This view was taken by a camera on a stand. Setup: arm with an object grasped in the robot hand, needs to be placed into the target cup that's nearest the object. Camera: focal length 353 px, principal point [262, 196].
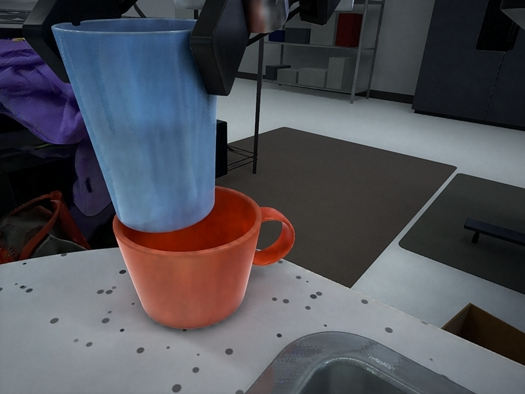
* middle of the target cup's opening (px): [190, 212]
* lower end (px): [167, 205]
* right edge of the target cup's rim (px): [255, 207]
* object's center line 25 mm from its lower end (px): [158, 147]
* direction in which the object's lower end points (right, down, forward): [-0.01, 0.86, 0.51]
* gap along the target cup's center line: 3 mm
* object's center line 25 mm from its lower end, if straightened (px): [162, 145]
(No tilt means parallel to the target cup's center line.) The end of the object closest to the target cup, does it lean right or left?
It leans right.
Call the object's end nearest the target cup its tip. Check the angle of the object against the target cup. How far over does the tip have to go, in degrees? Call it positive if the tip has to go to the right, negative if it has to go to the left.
-3°
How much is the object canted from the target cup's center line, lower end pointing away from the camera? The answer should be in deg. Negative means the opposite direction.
4
